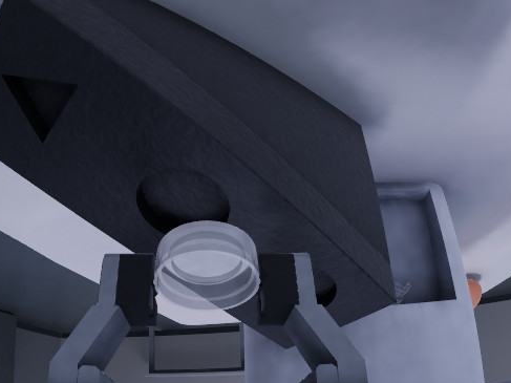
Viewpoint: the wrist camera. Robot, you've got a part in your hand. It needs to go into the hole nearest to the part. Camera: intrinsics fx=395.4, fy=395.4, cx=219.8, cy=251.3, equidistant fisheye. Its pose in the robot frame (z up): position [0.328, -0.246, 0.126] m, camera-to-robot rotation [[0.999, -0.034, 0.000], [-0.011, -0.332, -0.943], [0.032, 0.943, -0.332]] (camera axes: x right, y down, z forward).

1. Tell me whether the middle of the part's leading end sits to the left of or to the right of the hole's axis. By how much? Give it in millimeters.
right, 12 mm
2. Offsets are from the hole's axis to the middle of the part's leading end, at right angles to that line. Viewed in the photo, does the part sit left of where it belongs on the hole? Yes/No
No
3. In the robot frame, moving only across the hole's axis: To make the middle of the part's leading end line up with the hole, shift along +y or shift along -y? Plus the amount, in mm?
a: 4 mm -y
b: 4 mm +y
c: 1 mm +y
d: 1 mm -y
b
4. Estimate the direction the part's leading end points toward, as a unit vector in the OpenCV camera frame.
[-0.02, -0.77, 0.63]
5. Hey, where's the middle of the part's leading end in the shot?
(206, 253)
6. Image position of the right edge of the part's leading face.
(253, 259)
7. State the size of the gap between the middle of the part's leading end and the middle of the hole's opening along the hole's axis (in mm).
16 mm
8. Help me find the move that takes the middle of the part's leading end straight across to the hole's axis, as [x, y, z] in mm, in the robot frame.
[-10.8, 4.2, -3.9]
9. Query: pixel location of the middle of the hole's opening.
(181, 206)
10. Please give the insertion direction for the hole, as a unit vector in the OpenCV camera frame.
[0.15, -0.72, 0.68]
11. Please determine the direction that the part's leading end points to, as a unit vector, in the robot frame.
[0.00, -0.34, -0.94]
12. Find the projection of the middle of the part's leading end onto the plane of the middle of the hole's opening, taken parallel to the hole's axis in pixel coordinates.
(214, 220)
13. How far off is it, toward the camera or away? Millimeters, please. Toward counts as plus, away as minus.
-2 mm
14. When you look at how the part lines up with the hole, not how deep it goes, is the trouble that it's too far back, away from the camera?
Yes
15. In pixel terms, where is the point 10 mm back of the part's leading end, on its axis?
(206, 279)
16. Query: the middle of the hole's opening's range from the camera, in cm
13.5 cm
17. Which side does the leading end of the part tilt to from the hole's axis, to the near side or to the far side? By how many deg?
near side, 1°
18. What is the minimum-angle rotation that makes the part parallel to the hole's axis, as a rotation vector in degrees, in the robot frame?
[-4, -9, 3]
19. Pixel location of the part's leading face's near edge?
(218, 219)
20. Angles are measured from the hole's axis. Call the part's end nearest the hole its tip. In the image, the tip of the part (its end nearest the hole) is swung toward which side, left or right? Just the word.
left
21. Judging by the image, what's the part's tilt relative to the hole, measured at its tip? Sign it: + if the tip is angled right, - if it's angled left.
-10°
